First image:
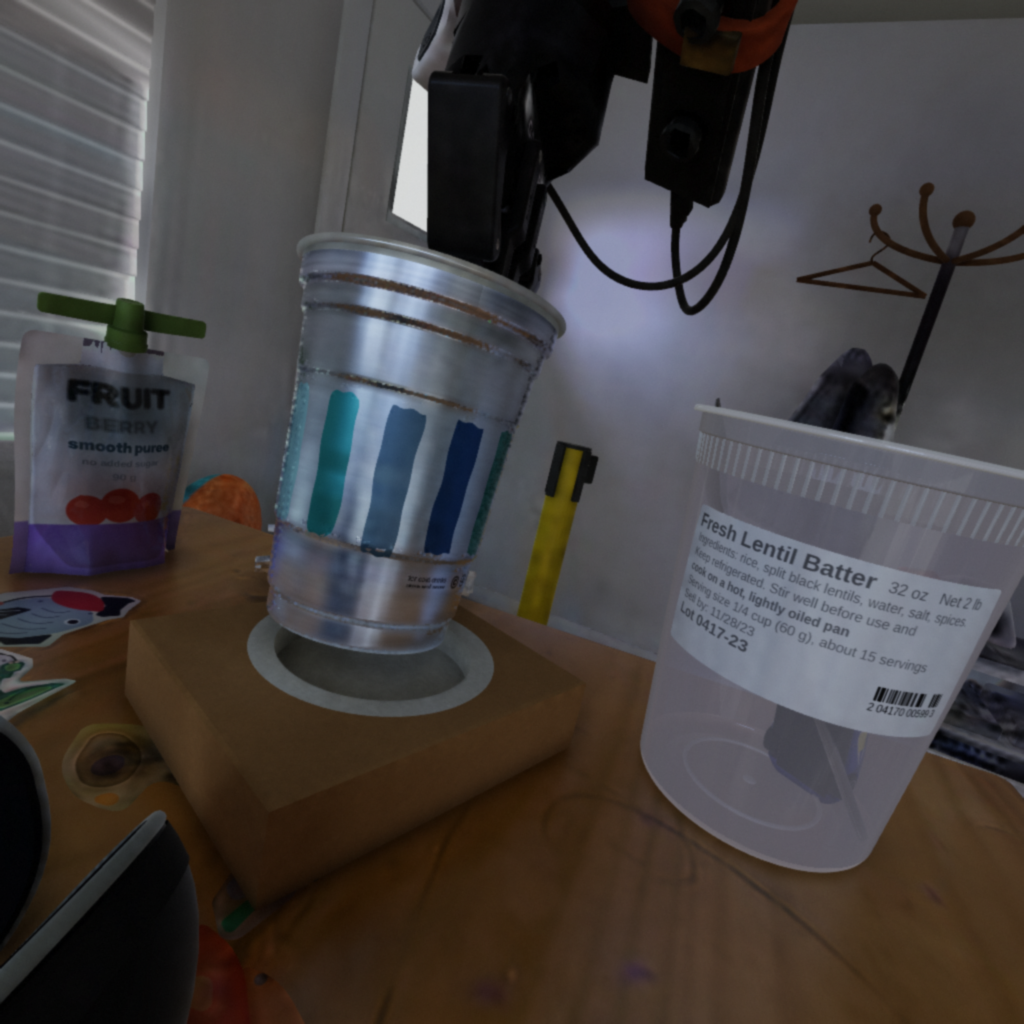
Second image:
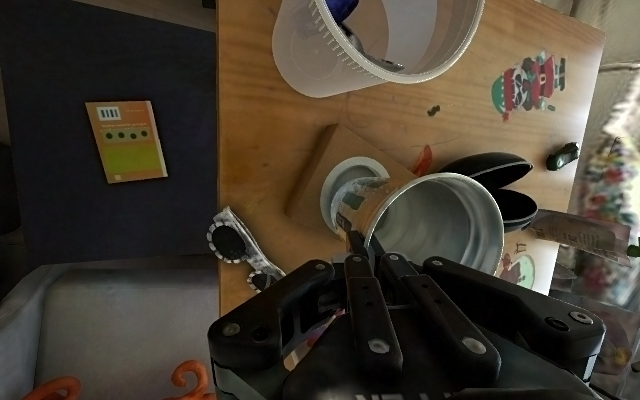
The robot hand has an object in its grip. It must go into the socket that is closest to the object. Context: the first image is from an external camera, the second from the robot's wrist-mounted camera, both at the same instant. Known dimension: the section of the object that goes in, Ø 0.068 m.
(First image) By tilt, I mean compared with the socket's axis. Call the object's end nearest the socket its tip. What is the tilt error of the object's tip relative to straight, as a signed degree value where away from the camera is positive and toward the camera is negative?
-8°
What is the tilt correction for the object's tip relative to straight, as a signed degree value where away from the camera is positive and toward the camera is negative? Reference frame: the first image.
+8°
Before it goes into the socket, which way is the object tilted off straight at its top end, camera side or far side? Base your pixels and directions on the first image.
Far side
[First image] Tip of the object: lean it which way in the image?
Right
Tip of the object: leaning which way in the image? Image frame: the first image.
Left
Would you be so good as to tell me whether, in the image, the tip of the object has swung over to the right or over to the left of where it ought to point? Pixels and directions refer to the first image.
It has swung 4° over to the left.
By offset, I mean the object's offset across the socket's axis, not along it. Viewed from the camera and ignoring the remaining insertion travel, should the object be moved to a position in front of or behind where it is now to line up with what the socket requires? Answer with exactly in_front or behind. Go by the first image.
in_front
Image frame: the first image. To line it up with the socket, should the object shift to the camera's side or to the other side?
the camera's side
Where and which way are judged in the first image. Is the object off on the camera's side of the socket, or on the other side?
the other side
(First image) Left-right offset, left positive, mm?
8.3 mm
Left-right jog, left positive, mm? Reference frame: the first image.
-8.3 mm
